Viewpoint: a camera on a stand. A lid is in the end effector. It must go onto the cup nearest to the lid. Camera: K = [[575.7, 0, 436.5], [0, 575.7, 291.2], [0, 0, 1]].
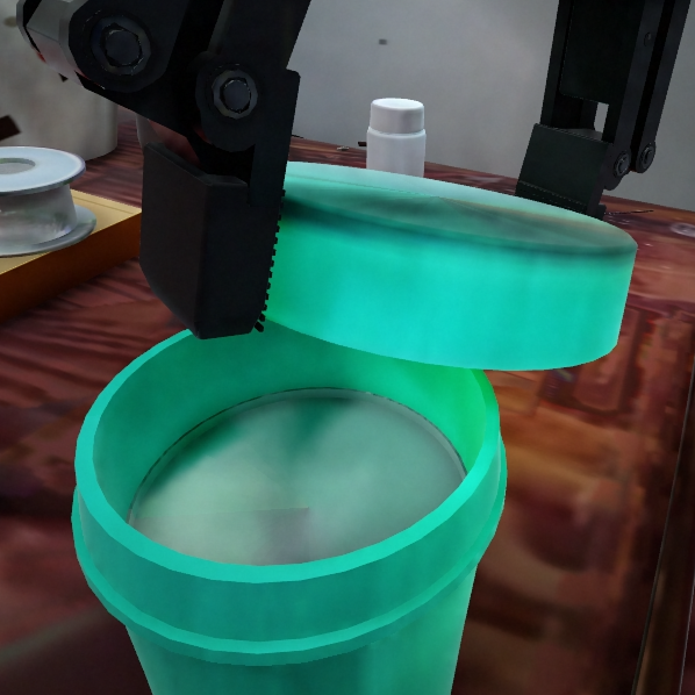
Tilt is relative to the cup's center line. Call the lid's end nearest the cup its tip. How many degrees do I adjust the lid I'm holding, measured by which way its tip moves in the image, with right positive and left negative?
7.9°

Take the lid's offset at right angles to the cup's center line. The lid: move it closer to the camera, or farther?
Closer

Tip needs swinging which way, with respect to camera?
Away from the camera.

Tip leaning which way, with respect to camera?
Toward the camera.

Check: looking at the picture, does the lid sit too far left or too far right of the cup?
Too far right
